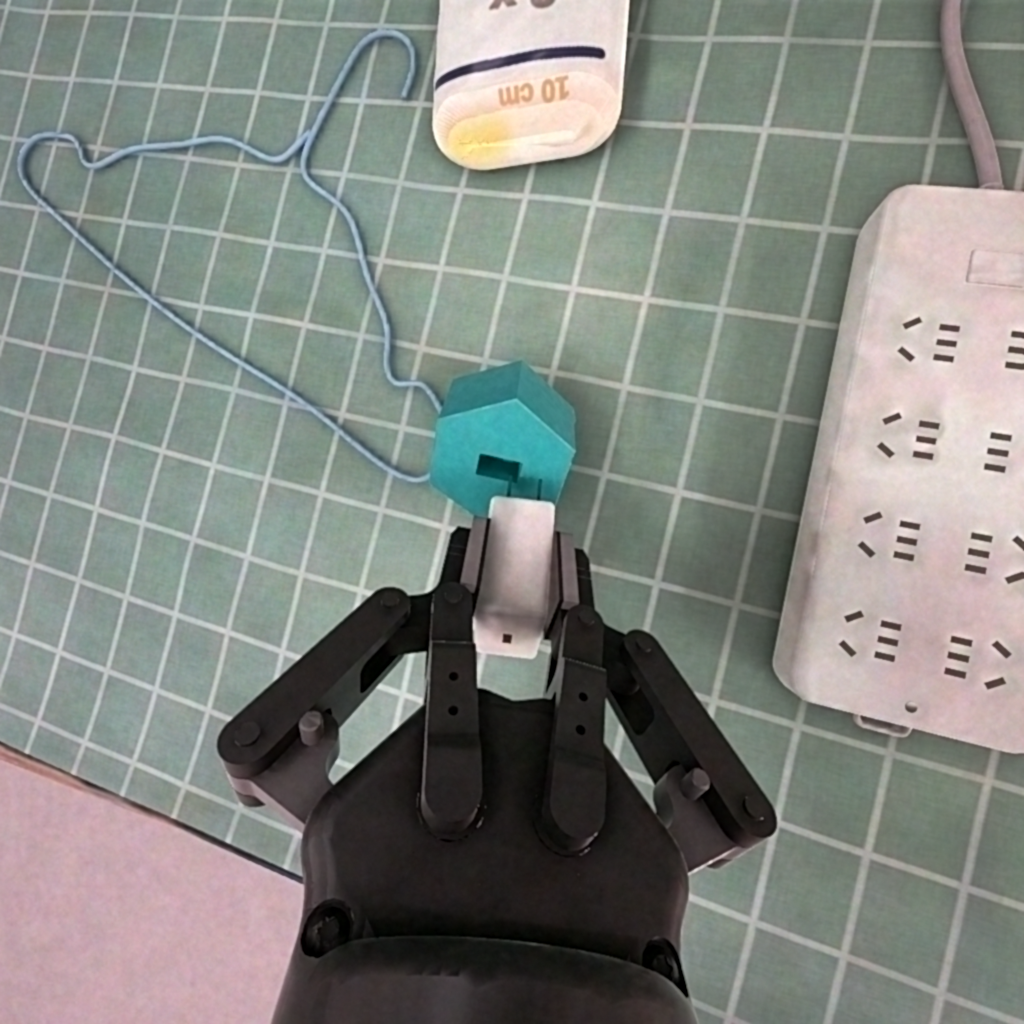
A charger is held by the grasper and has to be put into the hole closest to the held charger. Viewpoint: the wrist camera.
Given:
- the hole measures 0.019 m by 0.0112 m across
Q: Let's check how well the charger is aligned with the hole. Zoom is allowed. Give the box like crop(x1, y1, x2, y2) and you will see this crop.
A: crop(470, 430, 660, 620)
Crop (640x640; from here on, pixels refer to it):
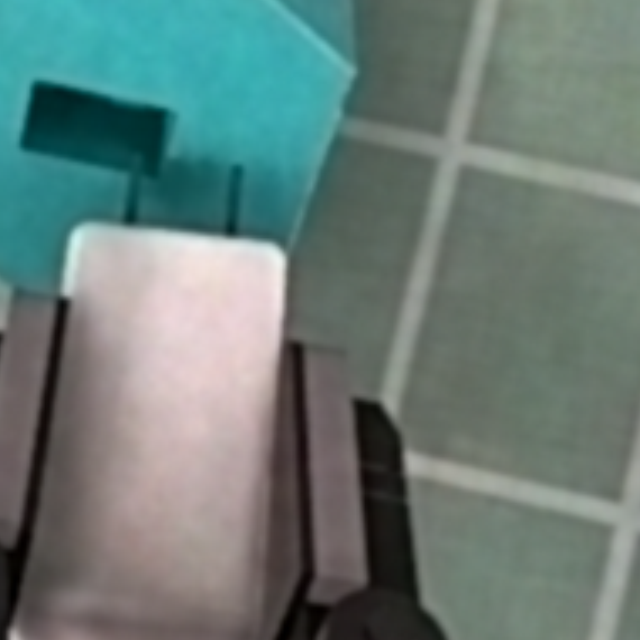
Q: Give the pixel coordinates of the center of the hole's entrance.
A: (98, 130)
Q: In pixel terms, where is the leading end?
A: (186, 172)
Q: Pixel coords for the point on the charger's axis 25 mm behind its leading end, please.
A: (168, 333)
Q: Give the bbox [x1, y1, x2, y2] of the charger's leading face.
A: [130, 150, 244, 194]
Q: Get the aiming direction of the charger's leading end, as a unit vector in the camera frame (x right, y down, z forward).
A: [0.10, -0.81, 0.58]
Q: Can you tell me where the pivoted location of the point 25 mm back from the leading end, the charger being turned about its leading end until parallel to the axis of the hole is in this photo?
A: (175, 298)
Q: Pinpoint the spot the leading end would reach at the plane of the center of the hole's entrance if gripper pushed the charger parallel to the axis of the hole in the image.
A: (187, 163)
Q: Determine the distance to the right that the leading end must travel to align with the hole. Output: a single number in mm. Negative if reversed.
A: -11.9
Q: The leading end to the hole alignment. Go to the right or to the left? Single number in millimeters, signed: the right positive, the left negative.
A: -11.9
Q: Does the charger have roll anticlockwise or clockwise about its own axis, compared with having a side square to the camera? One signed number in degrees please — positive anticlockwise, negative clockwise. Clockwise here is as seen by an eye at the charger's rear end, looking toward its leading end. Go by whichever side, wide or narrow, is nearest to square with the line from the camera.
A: -0.2
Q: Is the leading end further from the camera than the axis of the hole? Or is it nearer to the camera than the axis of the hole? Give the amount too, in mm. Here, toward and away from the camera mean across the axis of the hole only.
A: 3.4 mm further
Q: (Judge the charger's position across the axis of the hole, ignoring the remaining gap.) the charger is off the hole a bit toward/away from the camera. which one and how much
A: away, 3.4 mm
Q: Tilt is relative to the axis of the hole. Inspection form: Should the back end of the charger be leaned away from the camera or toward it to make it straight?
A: The back end should be leaned 14.4° toward the camera.
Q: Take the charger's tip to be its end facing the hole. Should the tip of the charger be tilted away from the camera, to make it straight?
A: Yes
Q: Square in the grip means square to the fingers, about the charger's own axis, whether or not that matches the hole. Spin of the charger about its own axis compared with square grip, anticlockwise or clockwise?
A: Anticlockwise
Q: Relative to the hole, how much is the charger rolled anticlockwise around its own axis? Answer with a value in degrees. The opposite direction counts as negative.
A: +8.2
